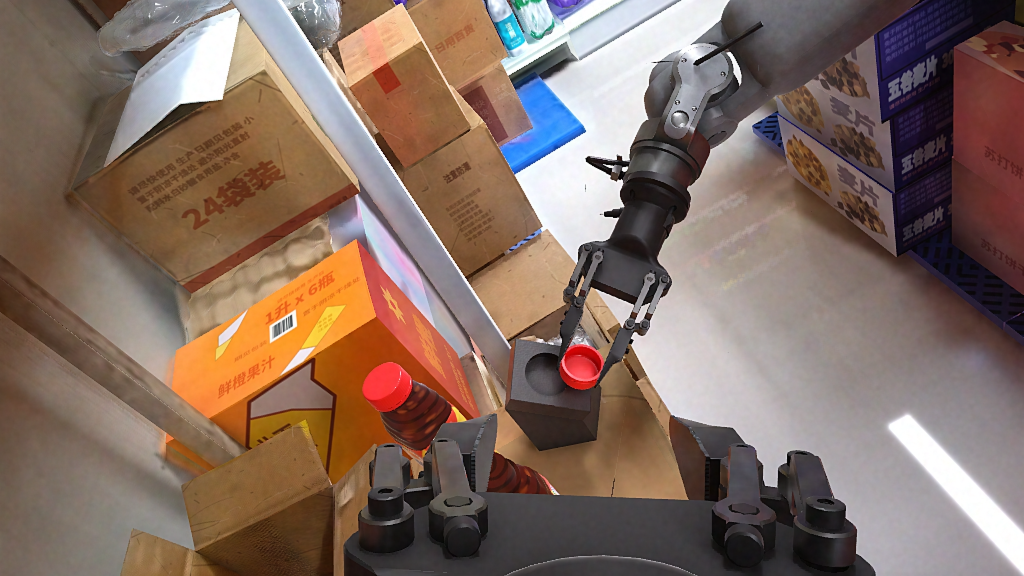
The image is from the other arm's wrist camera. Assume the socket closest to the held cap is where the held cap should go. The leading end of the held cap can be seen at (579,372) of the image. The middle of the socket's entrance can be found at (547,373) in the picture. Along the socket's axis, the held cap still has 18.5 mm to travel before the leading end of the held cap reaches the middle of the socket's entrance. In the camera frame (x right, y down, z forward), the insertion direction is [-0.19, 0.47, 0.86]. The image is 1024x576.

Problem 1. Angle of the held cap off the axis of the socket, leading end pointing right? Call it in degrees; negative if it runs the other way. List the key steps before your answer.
Leading end at (579,372)
10 mm back along its center line: (581,366)
If it were straight, that would be at (582,368)
The difference has a component of 1.0 px left
At about 1.05 px/mm, that's 1.0 / 1.05 = 1.0 mm
Its tail end leans asin(1.0 / 10) = 6° that way, so its leading end points right
Answer: 6

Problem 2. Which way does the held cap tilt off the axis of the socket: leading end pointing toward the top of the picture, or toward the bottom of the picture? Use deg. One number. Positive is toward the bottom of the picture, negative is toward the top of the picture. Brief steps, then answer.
Leading end at (579,372)
10 mm back along its center line: (581,366)
If it were straight, that would be at (582,368)
The difference has a component of 1.5 px toward the top of the picture
At about 1.01 px/mm, that's 1.5 / 1.01 = 1.5 mm
Its tail end leans asin(1.5 / 10) = 9° that way, so its leading end points toward the bottom of the picture
Answer: 9

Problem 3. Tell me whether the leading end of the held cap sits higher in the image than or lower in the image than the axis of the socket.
lower

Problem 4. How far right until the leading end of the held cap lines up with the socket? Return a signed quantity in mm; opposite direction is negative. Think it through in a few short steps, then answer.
Leading end at (579,372), socket at (547,373)
Gap along the axis ≈ 18.5 mm
Pushed straight in, it lands at (574,379)
Its miss has a component of 26.8 px right
Scale that way ≈ 1.02 px/mm
Offset = 26.8 / 1.02 = 26.3 mm
Answer: -26.3

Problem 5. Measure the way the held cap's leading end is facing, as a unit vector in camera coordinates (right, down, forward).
[-0.09, 0.60, 0.80]

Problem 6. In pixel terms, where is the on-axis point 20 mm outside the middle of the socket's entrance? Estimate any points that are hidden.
(552,366)
